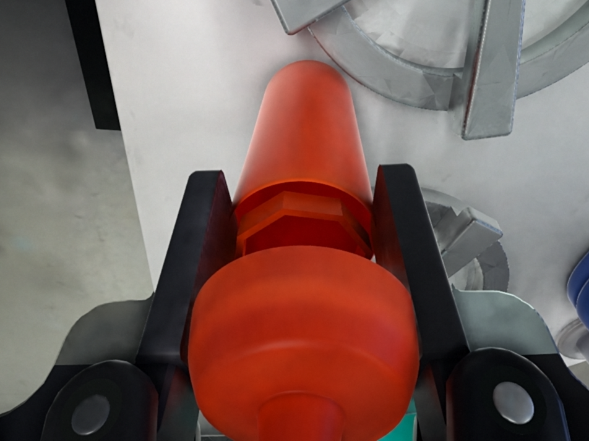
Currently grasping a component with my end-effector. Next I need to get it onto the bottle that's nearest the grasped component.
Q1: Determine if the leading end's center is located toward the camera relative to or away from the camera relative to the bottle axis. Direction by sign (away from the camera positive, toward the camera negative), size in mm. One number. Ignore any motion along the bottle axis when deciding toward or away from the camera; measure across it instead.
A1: -4
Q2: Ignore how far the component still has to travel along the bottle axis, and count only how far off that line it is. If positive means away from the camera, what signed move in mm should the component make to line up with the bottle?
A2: +4 mm
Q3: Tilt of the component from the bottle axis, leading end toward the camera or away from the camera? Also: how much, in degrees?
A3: Away, 1°
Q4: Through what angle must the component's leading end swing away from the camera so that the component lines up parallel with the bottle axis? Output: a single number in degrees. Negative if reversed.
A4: -1
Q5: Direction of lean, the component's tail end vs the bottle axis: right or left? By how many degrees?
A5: Left, 1°
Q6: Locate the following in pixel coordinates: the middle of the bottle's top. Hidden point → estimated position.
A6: [302, 265]
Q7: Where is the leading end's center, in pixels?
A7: [304, 328]
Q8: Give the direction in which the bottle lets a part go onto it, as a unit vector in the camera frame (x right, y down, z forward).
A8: [-0.01, -0.55, 0.83]
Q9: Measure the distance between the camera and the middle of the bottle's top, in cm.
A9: 7.8 cm
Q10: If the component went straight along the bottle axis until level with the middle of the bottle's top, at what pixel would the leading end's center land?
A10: [303, 252]
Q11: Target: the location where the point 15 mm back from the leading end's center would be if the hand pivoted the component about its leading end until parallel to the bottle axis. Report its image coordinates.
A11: [305, 427]
